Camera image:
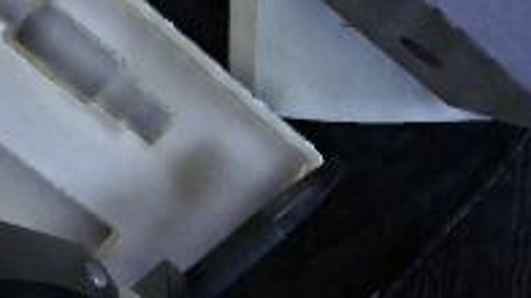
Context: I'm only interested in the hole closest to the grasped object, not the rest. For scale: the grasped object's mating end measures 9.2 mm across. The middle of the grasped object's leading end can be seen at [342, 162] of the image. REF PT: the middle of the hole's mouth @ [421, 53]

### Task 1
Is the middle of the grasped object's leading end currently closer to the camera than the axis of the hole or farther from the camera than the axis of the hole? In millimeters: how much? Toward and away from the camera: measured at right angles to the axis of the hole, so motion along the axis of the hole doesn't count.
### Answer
Hard to tell from this view: probably between 2 mm closer and 11 mm farther. I'd look again from closer, or from another side.
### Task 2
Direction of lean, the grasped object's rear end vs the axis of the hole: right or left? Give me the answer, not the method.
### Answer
Left
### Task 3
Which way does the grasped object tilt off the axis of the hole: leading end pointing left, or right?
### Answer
Right
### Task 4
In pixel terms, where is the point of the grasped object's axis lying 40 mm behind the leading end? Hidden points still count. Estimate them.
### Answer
[215, 270]
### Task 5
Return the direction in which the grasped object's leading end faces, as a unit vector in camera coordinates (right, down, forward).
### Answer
[0.76, -0.65, 0.00]
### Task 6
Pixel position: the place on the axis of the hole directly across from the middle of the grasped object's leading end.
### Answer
[341, 161]
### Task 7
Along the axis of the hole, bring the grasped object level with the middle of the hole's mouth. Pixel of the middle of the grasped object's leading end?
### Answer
[422, 55]
